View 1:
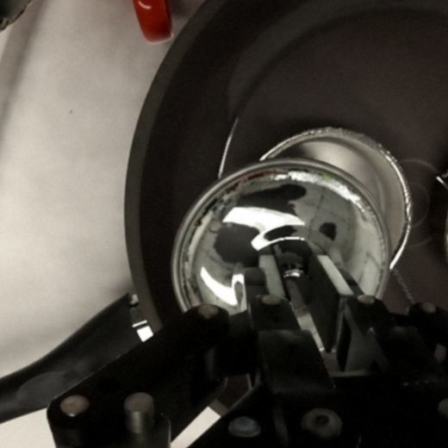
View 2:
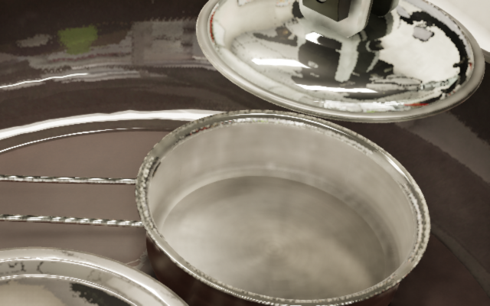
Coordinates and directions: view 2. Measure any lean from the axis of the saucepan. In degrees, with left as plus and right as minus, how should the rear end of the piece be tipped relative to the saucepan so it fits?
-2°

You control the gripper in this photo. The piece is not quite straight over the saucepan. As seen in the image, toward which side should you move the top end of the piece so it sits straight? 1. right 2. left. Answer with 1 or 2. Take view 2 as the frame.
1

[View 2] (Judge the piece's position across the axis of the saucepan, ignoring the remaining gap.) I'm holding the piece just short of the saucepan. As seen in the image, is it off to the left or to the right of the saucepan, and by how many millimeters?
To the right, 7.7 mm

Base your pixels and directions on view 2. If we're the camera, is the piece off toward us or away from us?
away from us

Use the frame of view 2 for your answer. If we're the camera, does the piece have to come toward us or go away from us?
toward us
